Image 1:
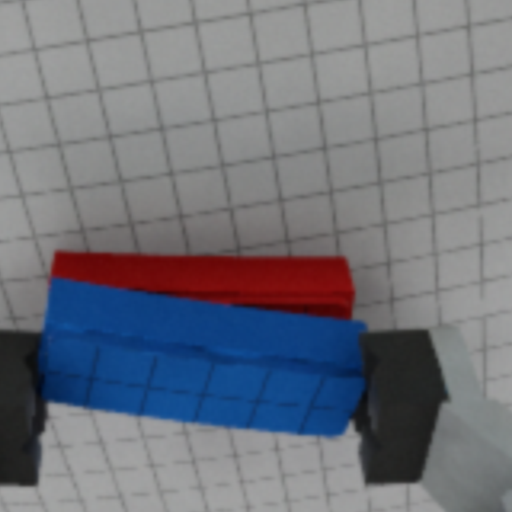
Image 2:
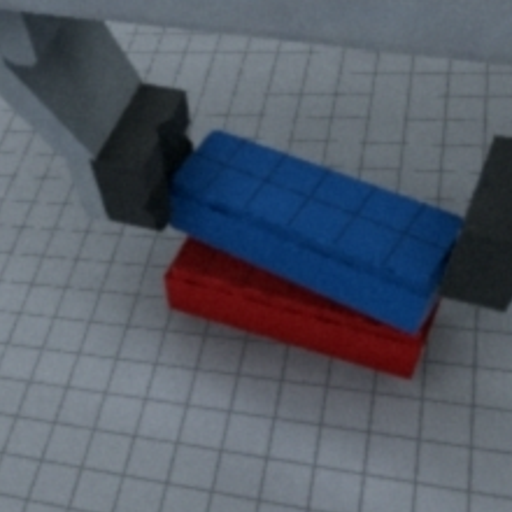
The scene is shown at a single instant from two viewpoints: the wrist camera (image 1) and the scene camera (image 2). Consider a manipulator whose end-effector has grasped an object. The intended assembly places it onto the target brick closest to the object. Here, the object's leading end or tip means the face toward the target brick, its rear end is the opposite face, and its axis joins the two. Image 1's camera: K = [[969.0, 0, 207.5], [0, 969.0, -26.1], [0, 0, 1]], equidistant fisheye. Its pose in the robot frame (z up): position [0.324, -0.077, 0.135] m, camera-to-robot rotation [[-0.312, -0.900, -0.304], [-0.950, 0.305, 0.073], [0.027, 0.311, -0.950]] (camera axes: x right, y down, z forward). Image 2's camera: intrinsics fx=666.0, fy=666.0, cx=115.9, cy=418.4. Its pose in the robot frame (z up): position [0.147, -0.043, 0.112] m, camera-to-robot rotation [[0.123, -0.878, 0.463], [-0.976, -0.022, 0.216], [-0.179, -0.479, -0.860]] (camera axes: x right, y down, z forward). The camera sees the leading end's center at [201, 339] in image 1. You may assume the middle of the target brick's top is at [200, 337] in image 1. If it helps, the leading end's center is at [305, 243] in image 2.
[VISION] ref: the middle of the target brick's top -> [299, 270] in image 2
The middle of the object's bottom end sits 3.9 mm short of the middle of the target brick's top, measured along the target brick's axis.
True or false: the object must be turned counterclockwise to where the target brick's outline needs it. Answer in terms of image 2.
True
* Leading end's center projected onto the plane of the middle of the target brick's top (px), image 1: [200, 324]
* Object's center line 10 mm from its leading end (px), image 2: [308, 204]
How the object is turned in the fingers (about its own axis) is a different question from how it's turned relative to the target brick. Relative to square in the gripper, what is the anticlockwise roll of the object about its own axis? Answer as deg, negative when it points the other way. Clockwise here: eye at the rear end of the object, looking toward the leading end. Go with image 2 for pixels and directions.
-11.5
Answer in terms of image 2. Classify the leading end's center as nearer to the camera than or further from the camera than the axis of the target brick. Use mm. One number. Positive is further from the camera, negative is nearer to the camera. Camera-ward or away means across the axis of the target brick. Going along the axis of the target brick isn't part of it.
+2.8
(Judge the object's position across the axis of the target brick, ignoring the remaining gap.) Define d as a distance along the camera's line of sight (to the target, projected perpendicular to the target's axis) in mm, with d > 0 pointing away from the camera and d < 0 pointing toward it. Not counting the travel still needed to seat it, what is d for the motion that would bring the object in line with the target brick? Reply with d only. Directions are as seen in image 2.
-2.8
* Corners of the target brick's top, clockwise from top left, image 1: [51, 297], [351, 303], [340, 370], [55, 365]
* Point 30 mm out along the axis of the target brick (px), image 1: [205, 477]
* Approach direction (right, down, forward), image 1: [-0.03, -0.31, 0.95]
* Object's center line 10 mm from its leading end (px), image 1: [203, 387]
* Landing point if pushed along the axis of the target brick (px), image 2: [304, 259]
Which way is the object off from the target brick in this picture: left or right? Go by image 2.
right
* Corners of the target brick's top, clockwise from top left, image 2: [197, 215], [445, 273], [420, 337], [166, 267]
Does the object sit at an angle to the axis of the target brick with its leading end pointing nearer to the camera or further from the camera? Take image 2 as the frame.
Further
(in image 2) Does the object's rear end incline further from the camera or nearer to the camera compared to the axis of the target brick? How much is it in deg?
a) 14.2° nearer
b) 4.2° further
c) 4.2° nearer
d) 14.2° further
c
